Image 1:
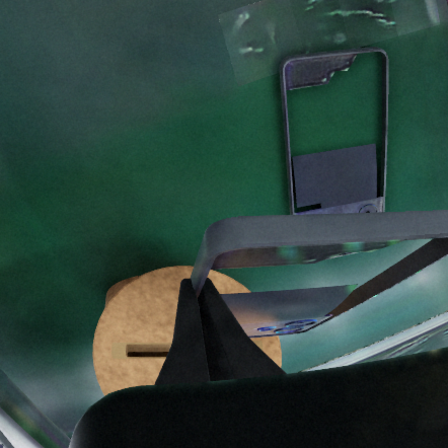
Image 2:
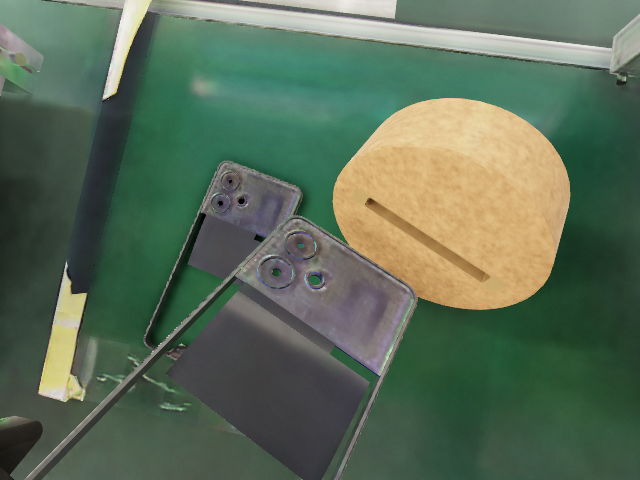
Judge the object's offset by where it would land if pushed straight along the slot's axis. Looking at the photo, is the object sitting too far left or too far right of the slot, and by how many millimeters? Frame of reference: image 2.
Too far left, 28 mm
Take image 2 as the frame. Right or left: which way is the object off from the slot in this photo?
It's off to the left.
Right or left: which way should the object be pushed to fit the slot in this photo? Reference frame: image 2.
It should be pushed to the right.
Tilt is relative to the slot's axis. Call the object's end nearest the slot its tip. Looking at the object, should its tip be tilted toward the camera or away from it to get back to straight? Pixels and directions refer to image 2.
toward
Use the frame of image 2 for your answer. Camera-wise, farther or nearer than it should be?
Nearer
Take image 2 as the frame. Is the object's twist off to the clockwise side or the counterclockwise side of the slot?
counterclockwise
